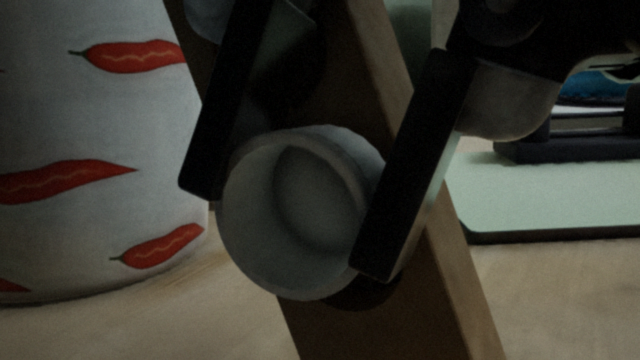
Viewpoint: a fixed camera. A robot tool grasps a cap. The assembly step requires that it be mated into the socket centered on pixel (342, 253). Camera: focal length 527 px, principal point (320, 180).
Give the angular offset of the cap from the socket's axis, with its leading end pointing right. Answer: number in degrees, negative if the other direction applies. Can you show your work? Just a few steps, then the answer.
Leading end at (331, 191)
10 mm back along its center line: (310, 204)
If it were straight, that would be at (310, 205)
The difference has a component of 0.8 px right
At about 4.87 px/mm, that's 0.8 / 4.87 = 0.2 mm
Its tail end leans asin(0.2 / 10) = 1° that way, so its leading end points left
=> -1

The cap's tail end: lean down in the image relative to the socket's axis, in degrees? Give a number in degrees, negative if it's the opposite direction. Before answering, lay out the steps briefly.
Leading end at (331, 191)
10 mm back along its center line: (310, 204)
If it were straight, that would be at (310, 205)
The difference has a component of 1.0 px up in the image
At about 5.09 px/mm, that's 1.0 / 5.09 = 0.2 mm
Its tail end leans asin(0.2 / 10) = 1° that way, so its leading end points down in the image
=> -1

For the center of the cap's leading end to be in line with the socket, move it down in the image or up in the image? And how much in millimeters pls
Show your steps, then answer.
Leading end at (331, 191), socket at (342, 253)
Gap along the axis ≈ 14.5 mm
Pushed straight in, it lands at (356, 175)
Its miss has a component of 80.3 px up in the image
Scale that way ≈ 4.05 px/mm
Offset = 80.3 / 4.05 = 19.8 mm
=> Down, 19.8 mm
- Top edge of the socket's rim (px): (343, 193)
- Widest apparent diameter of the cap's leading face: 137 px
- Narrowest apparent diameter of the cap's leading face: 121 px
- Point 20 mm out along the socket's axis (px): (305, 288)
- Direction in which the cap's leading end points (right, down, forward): [0.40, -0.22, 0.89]
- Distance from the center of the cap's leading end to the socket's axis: 20.1 mm
